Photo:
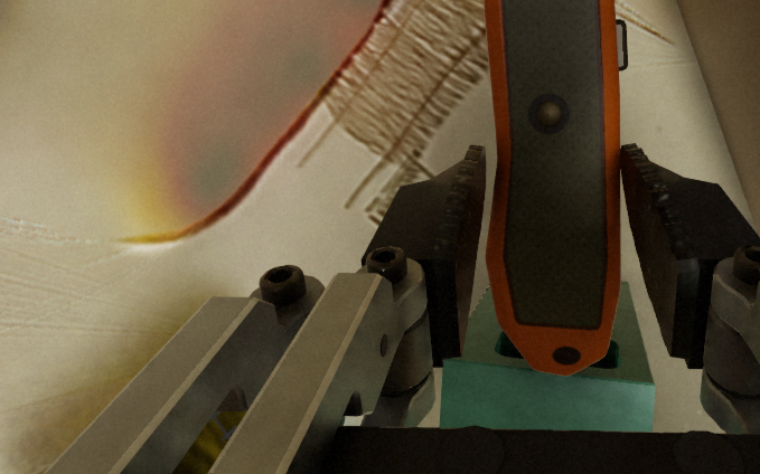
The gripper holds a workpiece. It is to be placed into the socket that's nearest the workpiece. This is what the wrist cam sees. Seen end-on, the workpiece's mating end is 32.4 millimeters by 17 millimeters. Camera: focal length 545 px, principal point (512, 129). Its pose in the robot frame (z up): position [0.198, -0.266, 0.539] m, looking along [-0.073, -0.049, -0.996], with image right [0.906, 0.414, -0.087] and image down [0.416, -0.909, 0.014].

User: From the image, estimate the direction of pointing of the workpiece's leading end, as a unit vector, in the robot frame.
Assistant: [0.44, -0.88, -0.19]
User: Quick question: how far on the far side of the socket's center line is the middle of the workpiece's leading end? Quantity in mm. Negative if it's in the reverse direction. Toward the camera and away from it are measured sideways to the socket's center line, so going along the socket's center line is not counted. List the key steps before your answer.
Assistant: Leading end at (559, 362), socket at (558, 347)
Gap along the axis ≈ 4.0 mm
Pushed straight in, it lands at (558, 376)
Its miss has a component of 29.5 px towards the camera
Scale that way ≈ 1.51 px/mm
Offset = 29.5 / 1.51 = 19.5 mm
Answer: -19.5
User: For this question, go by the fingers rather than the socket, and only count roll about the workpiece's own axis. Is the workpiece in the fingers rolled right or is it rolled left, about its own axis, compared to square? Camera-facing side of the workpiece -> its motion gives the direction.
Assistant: left
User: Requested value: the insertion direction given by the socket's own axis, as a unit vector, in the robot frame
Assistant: [0.36, -0.93, 0.00]
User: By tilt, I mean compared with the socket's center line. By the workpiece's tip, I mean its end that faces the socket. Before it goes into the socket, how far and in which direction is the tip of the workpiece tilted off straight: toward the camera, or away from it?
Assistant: 11° away from the camera
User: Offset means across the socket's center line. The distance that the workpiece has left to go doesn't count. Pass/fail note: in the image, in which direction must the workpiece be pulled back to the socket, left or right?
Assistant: Left
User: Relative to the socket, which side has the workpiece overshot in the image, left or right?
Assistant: Right
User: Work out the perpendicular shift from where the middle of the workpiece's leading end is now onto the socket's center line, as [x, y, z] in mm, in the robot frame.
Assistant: [-0.2, -0.1, -19.5]
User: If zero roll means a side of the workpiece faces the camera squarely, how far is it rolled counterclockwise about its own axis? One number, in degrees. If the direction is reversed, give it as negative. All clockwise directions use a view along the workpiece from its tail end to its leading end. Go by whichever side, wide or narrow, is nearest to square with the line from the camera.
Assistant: -3
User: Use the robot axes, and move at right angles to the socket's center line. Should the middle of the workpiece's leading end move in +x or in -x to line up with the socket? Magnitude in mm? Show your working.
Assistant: Move right ≈ -0.7 mm, along [0.93, 0.36, 0.02]
Move away from the camera ≈ 19.5 mm, along [0.02, 0.01, -1.00]
x: -0.7 × 0.93 + 19.5 × 0.02 = -0.3 mm
Answer: -x, 0.3 mm
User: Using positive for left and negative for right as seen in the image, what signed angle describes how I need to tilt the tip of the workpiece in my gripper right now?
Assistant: 5°
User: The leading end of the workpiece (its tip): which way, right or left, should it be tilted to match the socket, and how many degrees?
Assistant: Left, 5°
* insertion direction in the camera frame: [-0.06, 1.00, 0.02]
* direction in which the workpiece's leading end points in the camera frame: [0.05, 0.98, 0.20]
